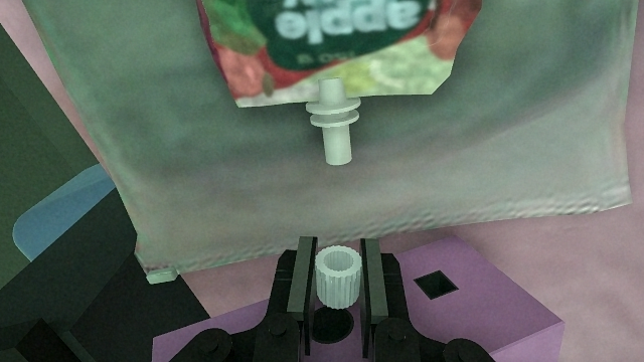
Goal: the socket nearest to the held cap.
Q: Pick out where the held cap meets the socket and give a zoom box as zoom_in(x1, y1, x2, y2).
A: zoom_in(280, 242, 400, 362)
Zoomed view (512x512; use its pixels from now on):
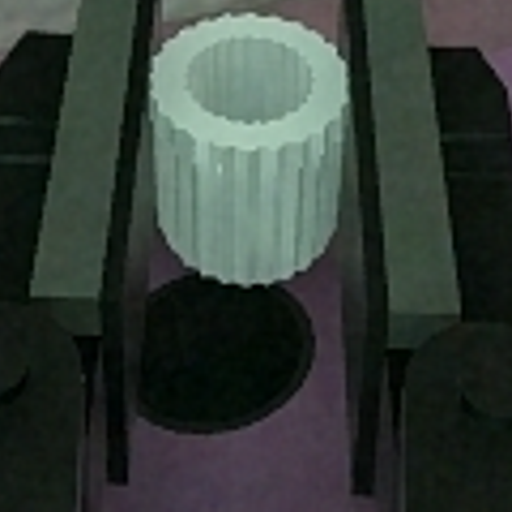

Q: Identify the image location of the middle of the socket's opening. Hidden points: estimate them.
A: x=211, y=348

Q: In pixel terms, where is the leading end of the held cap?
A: x=246, y=226

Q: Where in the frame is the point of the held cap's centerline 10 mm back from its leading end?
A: x=248, y=142

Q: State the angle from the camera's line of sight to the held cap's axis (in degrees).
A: 44

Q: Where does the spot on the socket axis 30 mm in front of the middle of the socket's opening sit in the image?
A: x=169, y=93

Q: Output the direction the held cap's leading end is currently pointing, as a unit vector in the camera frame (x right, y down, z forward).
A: [0.01, 0.87, 0.49]

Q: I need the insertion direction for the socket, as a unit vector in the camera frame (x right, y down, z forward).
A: [0.13, 0.89, 0.44]

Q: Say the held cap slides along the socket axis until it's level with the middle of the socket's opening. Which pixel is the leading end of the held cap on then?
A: x=264, y=345

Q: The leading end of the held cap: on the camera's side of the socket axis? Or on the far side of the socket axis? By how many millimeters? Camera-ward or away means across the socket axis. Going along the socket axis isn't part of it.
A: 0.8 mm to the camera's side

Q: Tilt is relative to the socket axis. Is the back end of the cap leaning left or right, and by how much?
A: Right, 7°

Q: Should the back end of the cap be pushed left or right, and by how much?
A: Left, 7°
